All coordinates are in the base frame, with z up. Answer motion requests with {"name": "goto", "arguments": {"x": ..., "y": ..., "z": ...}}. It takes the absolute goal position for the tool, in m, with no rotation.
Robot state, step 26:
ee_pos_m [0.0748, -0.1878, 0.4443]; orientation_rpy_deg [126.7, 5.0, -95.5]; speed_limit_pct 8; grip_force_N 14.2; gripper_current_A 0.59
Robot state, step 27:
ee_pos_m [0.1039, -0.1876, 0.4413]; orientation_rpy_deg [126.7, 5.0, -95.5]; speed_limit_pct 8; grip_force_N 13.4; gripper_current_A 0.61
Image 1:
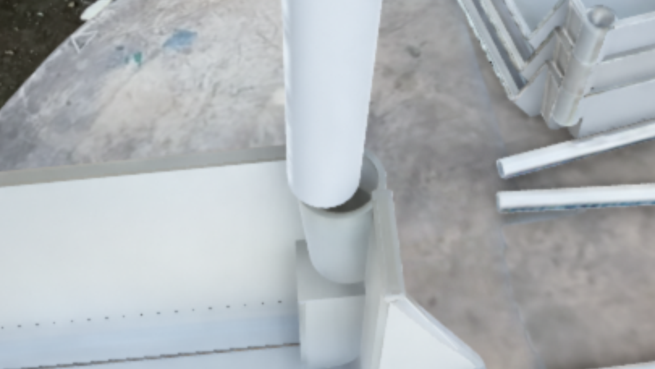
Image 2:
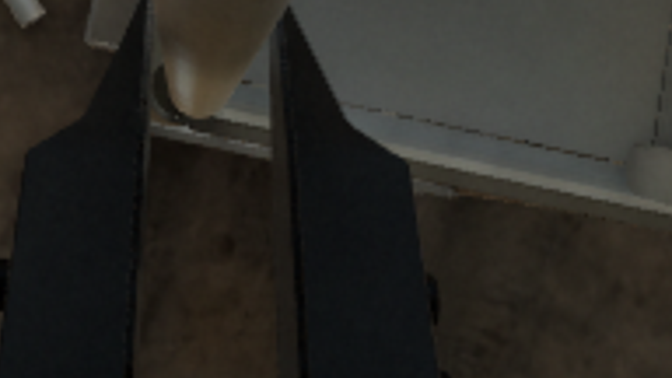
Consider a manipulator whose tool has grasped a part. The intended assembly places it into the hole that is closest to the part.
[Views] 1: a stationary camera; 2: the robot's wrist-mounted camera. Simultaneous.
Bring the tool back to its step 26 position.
{"name": "goto", "arguments": {"x": 0.0748, "y": -0.1878, "z": 0.4443}}
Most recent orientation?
[126.7, 5.0, -95.5]
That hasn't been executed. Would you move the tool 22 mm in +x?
{"name": "goto", "arguments": {"x": 0.1259, "y": -0.1876, "z": 0.4413}}
